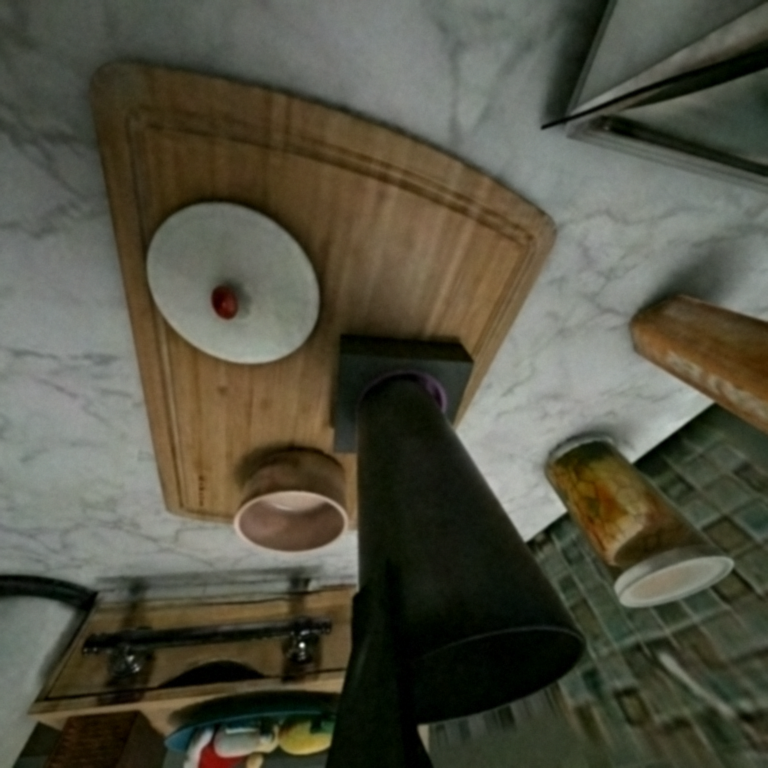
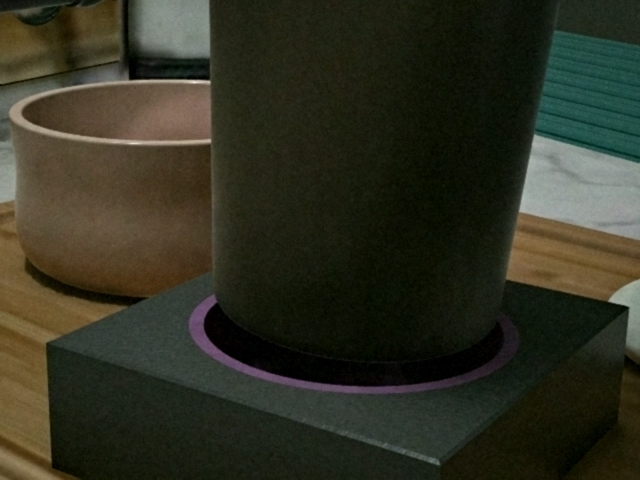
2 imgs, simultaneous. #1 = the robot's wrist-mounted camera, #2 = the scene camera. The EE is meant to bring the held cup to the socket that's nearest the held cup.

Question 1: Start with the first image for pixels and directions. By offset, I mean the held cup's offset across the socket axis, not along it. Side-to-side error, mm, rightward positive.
-5.0 mm
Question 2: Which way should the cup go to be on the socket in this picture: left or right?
right
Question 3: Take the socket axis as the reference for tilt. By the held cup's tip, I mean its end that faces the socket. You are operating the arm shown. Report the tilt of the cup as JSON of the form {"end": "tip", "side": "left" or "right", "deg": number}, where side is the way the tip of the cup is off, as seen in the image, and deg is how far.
{"end": "tip", "side": "left", "deg": 2.9}
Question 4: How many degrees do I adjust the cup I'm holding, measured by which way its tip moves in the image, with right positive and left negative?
2.9°
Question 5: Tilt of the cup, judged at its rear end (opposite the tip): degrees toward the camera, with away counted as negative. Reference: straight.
3.2°
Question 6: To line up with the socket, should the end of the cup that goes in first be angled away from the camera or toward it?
toward
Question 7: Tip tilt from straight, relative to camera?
3.2° away from the camera.
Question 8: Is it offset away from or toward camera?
Away
